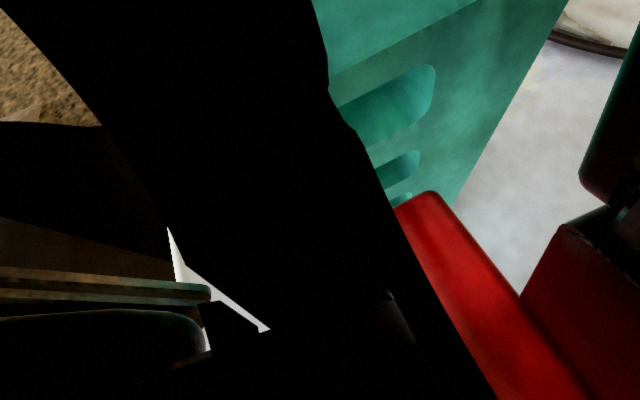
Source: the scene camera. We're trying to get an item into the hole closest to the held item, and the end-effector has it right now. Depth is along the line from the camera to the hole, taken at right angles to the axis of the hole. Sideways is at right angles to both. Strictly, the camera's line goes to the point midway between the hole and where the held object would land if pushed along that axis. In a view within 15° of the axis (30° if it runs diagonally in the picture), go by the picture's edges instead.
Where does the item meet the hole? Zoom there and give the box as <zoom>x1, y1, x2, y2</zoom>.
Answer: <zoom>230, 20, 610, 400</zoom>
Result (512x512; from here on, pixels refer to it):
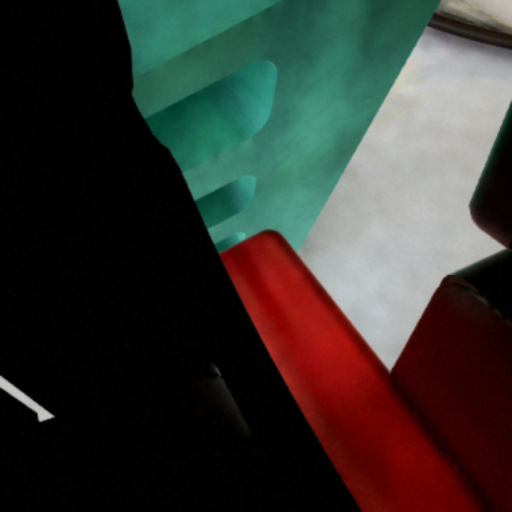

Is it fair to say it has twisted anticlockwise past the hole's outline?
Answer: Yes

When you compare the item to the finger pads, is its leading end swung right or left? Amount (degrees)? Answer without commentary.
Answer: Left, 1.3 degrees

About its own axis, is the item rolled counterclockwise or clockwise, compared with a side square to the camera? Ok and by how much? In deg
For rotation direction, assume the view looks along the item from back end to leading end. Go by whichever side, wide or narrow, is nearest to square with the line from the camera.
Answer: Clockwise, 9.2 degrees

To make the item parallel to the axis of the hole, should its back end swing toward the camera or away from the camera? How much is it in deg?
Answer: Away, 8.9 degrees

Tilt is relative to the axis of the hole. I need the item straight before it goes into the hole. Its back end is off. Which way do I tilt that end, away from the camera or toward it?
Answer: Away from the camera.

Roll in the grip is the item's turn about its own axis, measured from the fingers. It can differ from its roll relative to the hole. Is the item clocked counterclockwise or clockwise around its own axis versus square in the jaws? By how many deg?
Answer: Counterclockwise, 1.7 degrees
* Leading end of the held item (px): [223, 257]
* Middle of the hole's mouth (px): [195, 219]
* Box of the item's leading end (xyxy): [169, 219, 272, 292]
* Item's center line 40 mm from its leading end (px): [376, 489]
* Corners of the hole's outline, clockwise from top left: [127, 235], [259, 167], [251, 206], [141, 263]
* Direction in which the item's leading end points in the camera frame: [-0.36, -0.75, 0.56]
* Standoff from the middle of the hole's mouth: 10.7 mm
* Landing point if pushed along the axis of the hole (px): [195, 213]
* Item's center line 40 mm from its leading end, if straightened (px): [365, 483]
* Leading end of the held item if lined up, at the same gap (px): [221, 262]
